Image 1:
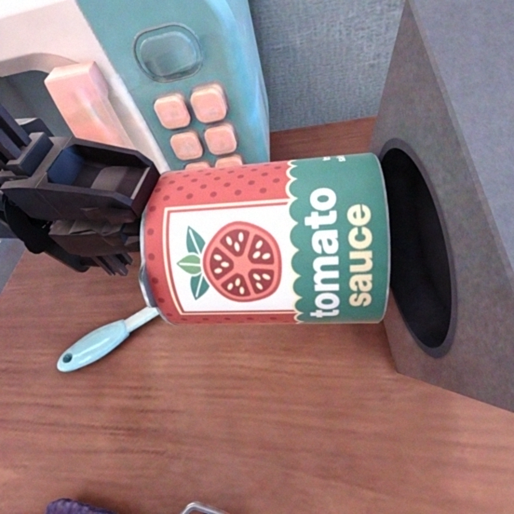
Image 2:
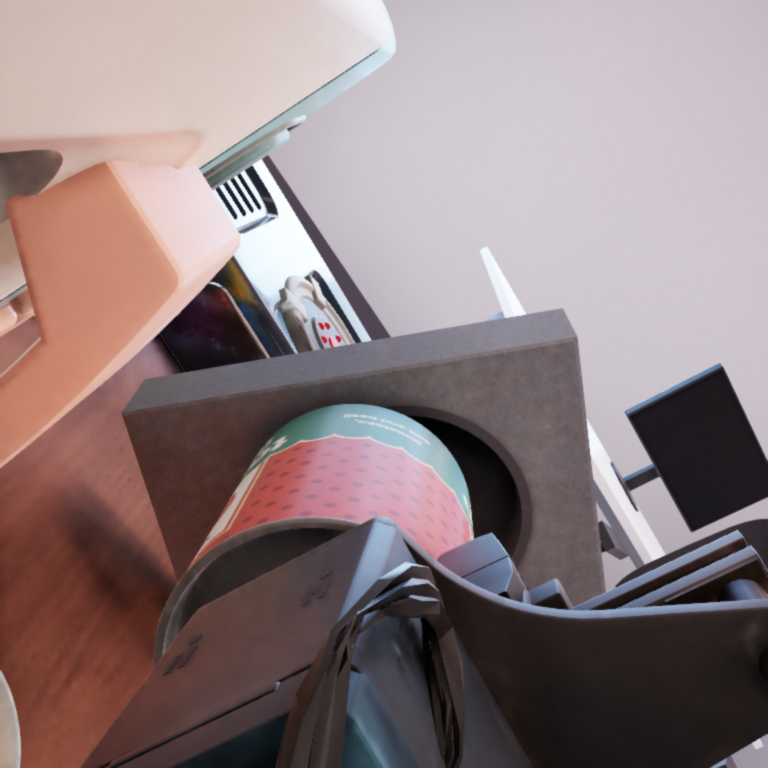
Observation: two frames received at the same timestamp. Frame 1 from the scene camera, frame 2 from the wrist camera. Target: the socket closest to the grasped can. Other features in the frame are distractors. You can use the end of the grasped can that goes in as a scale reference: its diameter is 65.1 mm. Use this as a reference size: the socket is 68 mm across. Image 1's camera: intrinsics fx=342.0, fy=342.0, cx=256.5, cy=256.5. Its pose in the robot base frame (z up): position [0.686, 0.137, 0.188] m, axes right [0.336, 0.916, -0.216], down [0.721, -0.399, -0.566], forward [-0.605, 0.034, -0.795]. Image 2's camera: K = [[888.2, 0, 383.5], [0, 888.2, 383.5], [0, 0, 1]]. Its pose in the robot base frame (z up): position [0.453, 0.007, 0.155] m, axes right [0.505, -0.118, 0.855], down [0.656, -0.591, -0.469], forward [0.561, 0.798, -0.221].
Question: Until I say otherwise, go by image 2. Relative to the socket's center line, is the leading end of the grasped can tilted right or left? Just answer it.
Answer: right
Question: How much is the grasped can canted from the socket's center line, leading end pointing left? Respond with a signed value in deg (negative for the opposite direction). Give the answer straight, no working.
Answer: -2
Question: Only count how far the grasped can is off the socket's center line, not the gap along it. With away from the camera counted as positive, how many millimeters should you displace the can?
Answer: 5.8 mm
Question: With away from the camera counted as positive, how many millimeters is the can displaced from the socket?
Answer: -5.8 mm
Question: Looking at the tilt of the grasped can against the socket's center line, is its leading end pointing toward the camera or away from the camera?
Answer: away
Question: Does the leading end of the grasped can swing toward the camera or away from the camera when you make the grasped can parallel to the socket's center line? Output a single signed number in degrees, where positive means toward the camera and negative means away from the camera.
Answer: 8
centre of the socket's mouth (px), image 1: (405, 248)
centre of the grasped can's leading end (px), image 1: (373, 238)
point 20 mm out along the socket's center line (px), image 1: (347, 258)
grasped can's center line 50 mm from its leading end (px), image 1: (248, 245)
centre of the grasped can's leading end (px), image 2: (355, 513)
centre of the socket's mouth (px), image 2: (405, 520)
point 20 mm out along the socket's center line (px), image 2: (405, 560)
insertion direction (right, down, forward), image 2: [0.02, -0.39, 0.92]
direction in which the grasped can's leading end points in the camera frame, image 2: [0.06, -0.25, 0.97]
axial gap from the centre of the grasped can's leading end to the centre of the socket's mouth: 6.9 mm
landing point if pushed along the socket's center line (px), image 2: (356, 501)
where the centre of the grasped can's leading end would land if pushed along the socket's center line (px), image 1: (391, 235)
